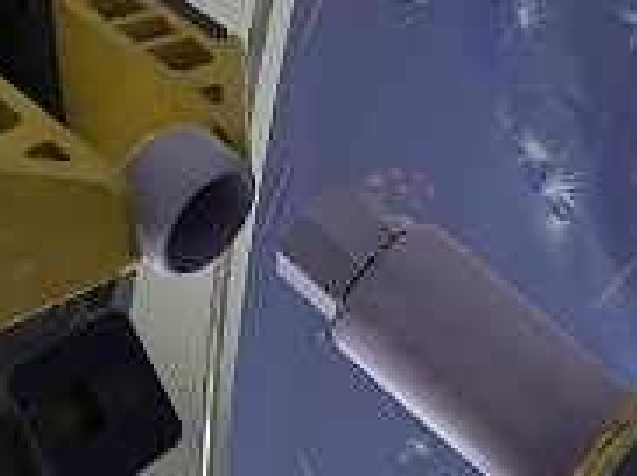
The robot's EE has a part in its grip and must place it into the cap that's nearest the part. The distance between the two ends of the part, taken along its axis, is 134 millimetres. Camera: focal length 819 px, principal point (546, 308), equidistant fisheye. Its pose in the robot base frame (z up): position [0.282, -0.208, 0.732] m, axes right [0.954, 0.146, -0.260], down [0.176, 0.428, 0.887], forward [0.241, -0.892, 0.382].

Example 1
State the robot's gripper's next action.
Swing the part's rear end 4° toward the top of the picture and 5° nearer to the camera, pivoting on its leading end. Move the part 9.3 mm toward the bottom of the picture and 2.8 mm further from the camera. Then guide it straight in.
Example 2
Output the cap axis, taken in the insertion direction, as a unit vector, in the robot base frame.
[-0.84, -0.49, -0.25]
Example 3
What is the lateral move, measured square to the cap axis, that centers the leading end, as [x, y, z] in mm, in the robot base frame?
[-3.4, 1.2, 9.0]
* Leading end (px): (316, 225)
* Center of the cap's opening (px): (210, 223)
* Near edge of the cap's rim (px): (184, 204)
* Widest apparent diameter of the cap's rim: 120 px
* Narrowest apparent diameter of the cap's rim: 60 px
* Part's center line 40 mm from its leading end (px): (531, 411)
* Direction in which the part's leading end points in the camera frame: [-0.77, -0.64, 0.06]
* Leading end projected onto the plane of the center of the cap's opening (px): (241, 168)
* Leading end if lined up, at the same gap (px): (283, 282)
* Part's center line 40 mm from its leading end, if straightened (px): (543, 394)
